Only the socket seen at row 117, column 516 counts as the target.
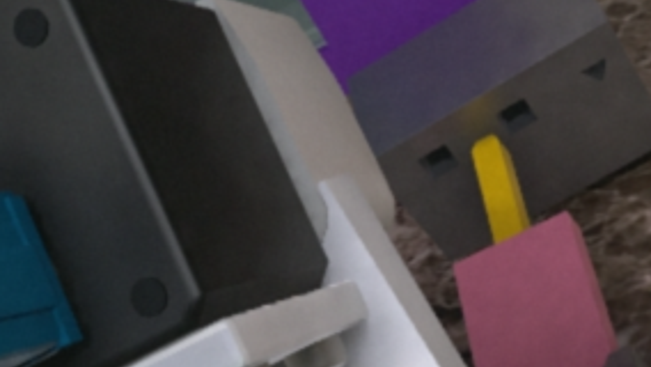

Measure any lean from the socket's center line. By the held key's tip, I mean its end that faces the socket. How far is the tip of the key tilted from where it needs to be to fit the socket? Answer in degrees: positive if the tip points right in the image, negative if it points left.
+4°

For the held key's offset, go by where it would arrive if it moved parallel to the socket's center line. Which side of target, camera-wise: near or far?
Far.

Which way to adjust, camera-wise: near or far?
Near.

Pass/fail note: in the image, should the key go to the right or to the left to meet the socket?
To the right

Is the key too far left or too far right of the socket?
left

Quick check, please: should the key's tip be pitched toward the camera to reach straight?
No

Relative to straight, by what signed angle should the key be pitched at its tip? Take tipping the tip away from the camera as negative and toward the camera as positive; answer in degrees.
-9°

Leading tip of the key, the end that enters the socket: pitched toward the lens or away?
Toward the lens
